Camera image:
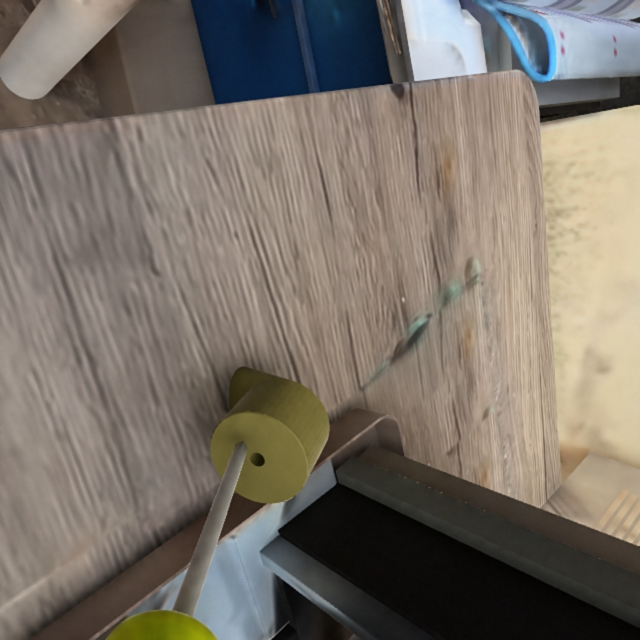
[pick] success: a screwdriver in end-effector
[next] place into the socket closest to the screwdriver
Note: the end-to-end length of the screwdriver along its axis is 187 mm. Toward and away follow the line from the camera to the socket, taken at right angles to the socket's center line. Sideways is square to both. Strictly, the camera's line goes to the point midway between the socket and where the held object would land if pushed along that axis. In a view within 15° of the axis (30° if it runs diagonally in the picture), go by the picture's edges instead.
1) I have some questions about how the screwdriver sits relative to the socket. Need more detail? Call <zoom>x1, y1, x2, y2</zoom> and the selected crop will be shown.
<zoom>180, 400, 280, 500</zoom>
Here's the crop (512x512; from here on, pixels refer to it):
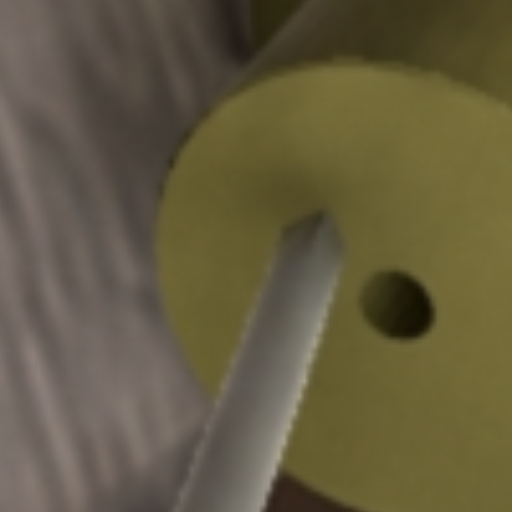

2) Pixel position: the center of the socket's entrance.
(396, 305)

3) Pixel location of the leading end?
(323, 215)

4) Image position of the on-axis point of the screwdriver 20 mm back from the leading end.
(278, 343)

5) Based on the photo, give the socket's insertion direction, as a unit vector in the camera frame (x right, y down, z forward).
[0.29, -0.32, 0.90]

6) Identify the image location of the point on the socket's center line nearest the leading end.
(389, 314)

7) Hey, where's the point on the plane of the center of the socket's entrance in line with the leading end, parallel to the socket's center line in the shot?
(330, 206)

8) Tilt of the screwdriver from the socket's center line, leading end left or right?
left

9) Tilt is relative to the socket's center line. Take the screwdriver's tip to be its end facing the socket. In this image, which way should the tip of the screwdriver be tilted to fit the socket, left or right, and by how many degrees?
Right, 9 degrees

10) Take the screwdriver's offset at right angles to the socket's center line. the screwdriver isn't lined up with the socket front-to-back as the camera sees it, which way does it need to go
back, away from the camera

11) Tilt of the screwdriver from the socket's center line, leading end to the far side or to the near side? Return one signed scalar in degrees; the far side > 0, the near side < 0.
16

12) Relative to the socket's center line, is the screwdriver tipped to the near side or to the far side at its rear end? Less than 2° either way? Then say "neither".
near side
